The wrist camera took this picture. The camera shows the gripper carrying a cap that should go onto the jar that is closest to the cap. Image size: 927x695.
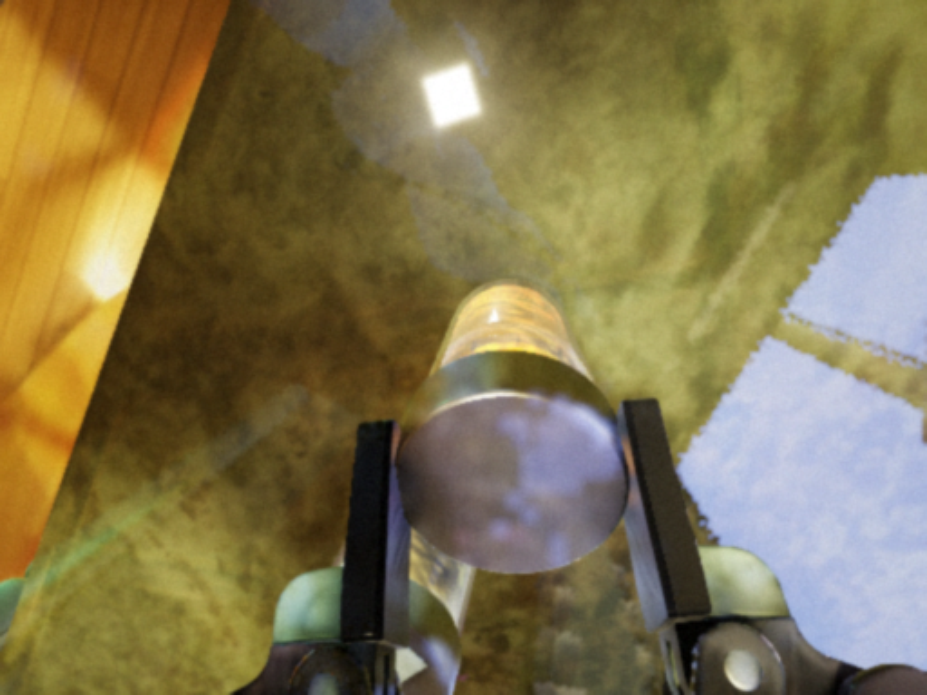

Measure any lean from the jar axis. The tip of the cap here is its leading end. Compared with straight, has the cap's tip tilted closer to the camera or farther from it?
Closer to the camera.

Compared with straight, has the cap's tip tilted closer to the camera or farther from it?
Closer to the camera.

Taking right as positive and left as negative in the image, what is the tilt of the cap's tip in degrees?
-2°

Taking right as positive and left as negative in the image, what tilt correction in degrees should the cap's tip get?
2°
